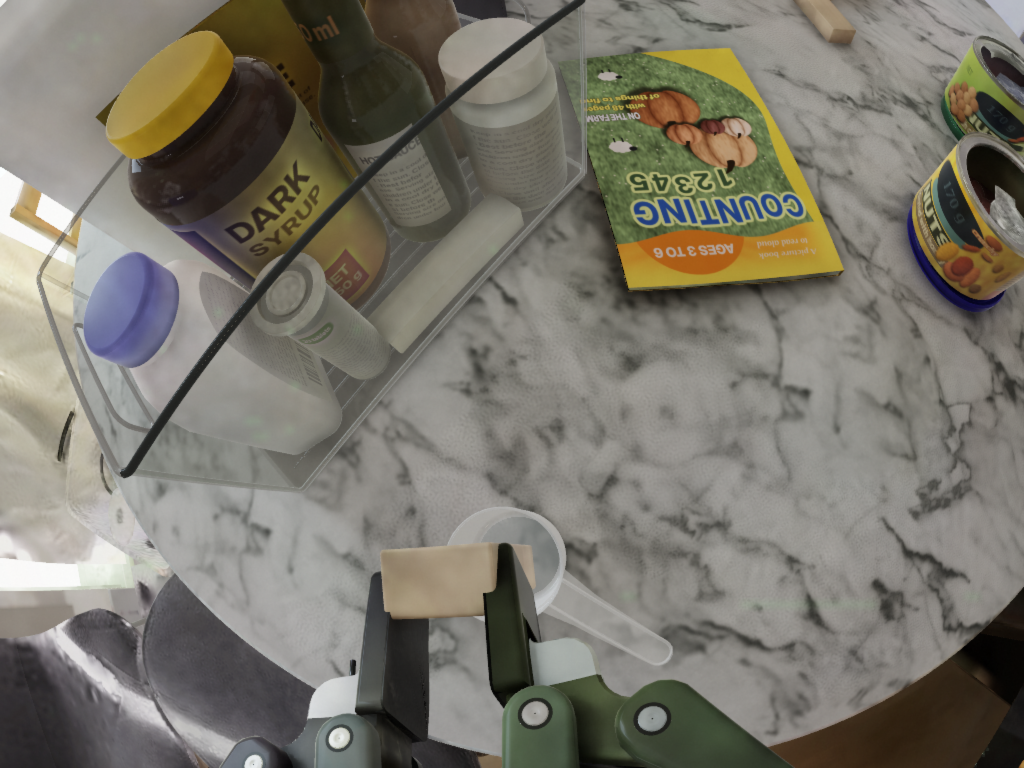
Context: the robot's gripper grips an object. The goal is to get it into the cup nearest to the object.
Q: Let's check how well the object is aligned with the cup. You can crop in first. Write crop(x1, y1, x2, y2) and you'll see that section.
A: crop(410, 480, 630, 700)
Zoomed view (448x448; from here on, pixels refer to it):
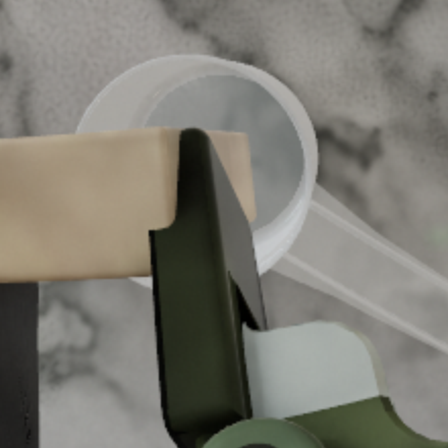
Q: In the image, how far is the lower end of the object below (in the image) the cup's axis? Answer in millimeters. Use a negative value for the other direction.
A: -0.7
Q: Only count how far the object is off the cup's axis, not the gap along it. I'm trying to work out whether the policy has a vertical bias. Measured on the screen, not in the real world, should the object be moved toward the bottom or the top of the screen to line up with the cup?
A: Bottom
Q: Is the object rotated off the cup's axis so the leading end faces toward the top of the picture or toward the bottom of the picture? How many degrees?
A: Down, 3.8 degrees
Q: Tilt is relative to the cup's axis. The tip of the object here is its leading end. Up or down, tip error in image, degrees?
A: Down 3.8°
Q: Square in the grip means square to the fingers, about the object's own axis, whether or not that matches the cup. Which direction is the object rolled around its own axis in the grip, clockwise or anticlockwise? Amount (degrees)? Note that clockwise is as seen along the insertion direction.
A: Clockwise, 8.2 degrees
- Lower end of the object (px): [181, 183]
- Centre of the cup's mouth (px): [188, 176]
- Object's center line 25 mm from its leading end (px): [152, 189]
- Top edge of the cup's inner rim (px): [188, 59]
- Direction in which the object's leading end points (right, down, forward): [0.15, 0.32, 0.94]
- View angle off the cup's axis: 11.0 degrees
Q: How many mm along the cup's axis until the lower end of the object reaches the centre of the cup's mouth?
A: Unclear from nearly end-on: roughly 12 to 33 mm. A side view would settle it.
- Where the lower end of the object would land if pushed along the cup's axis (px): [197, 173]
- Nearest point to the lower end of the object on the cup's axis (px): [171, 186]
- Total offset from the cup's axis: 1.9 mm
